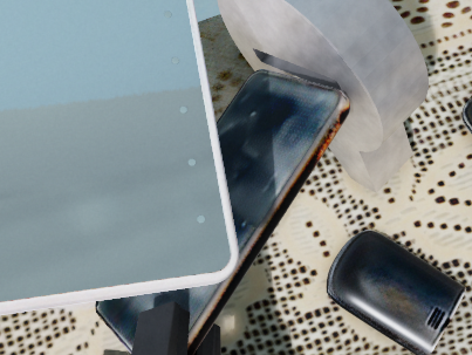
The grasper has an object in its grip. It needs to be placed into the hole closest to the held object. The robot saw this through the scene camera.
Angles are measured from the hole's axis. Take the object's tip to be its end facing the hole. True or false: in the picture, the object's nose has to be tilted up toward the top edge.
False
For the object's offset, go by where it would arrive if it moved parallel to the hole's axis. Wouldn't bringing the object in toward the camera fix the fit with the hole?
No
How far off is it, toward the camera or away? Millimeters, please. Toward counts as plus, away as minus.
+7.3 mm
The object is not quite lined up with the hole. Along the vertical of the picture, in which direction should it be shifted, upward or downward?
Upward
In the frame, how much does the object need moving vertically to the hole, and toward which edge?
7.9 mm, toward the top edge
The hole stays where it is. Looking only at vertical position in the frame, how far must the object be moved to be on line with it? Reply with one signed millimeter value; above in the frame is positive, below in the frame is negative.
+7.9 mm
